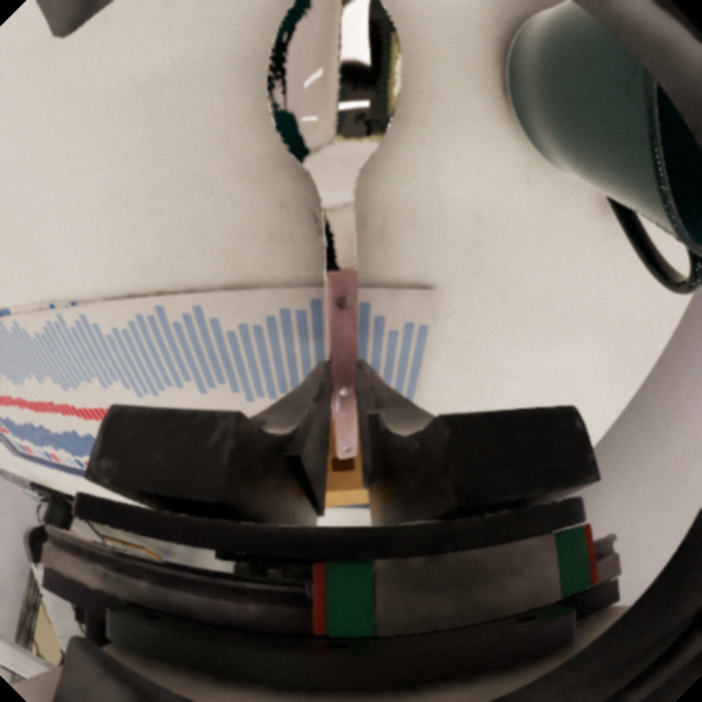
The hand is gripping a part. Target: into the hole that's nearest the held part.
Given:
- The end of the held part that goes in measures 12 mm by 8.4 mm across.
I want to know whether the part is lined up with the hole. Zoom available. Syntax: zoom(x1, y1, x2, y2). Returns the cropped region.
zoom(250, 380, 390, 520)
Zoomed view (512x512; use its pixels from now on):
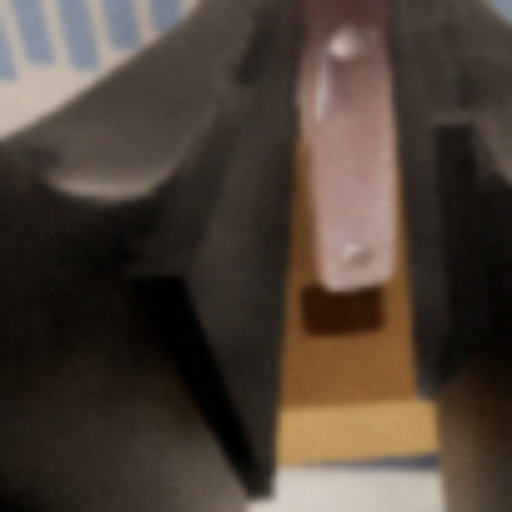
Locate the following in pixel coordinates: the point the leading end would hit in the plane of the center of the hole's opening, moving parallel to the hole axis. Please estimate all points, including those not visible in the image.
[354, 306]
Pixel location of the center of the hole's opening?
[342, 308]
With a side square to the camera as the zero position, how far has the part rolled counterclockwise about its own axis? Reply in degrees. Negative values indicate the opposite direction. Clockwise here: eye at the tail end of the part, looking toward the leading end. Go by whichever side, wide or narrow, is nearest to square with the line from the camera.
12.1
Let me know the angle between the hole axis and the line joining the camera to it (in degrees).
29.7°
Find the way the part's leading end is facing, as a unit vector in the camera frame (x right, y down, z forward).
[0.01, 0.79, 0.61]
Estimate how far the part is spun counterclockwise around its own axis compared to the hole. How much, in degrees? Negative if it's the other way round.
8.5
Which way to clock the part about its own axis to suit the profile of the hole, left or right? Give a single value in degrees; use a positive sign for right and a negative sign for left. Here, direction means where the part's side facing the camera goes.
-8.5
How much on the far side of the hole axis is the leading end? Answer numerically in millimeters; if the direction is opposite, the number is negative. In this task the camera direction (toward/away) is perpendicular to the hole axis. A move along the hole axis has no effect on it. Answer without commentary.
0
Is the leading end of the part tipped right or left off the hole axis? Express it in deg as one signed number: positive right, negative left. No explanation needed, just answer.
0.9
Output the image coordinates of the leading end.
[353, 275]
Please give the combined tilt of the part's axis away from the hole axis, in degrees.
3.1°
